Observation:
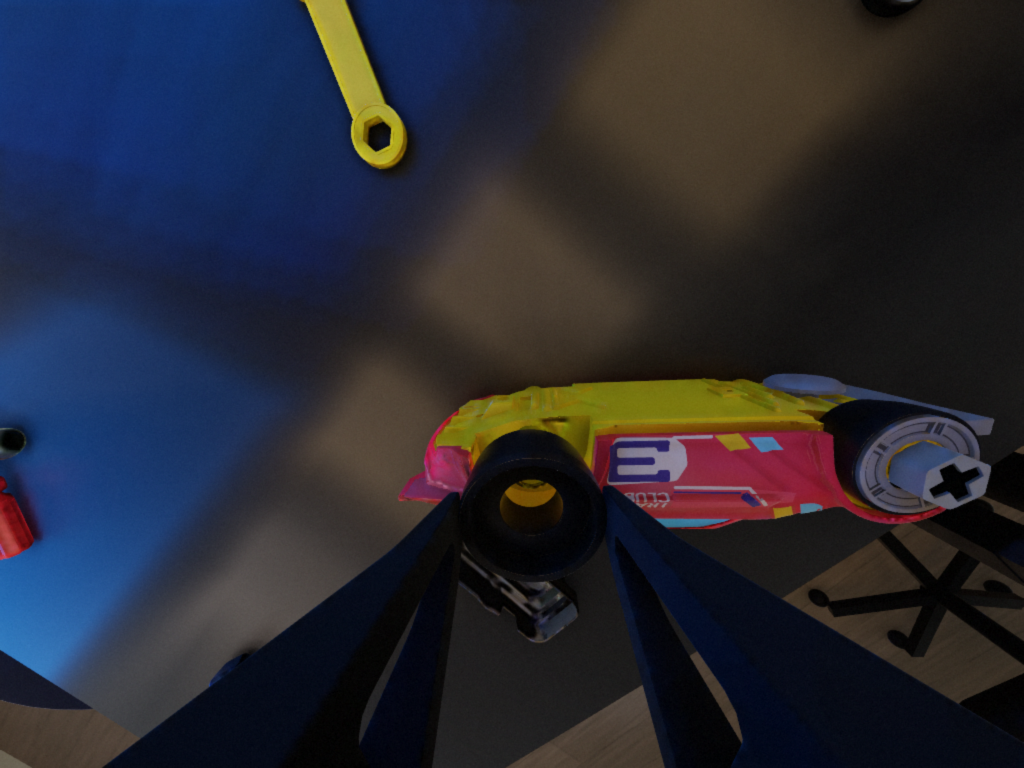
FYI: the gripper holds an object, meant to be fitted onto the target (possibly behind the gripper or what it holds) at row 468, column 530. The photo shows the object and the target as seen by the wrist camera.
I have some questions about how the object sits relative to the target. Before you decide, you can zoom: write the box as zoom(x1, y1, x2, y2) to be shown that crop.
zoom(470, 380, 640, 550)
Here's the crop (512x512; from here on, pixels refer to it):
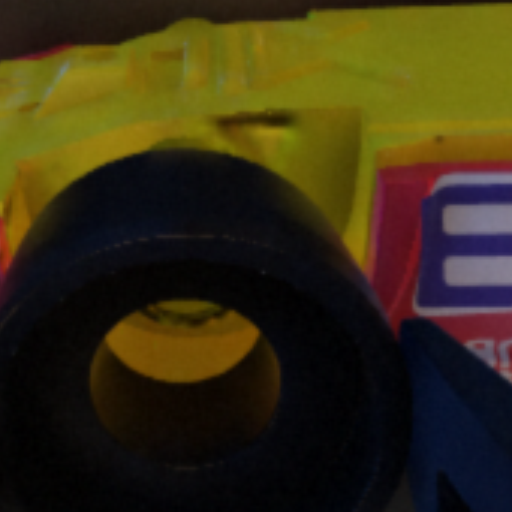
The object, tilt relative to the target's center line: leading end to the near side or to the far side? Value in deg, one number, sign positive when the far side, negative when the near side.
-2.0
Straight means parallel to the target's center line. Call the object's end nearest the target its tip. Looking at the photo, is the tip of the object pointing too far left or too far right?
It's pointing too far left.
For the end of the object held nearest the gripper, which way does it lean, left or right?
right
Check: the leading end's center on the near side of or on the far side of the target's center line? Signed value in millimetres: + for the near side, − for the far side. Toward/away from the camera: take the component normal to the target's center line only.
0
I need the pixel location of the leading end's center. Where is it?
(180, 307)
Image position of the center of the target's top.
(183, 265)
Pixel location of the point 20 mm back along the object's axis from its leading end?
(186, 414)
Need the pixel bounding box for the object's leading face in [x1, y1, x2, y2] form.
[7, 146, 356, 454]
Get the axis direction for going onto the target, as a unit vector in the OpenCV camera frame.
[0.08, -0.22, 0.97]
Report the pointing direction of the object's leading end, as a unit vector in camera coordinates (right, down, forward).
[0.02, -0.26, 0.97]
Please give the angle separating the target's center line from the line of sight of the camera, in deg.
28.1 degrees
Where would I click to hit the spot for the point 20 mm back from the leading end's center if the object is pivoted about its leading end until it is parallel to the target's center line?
(175, 407)
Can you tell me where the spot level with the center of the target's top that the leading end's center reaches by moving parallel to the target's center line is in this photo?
(182, 266)
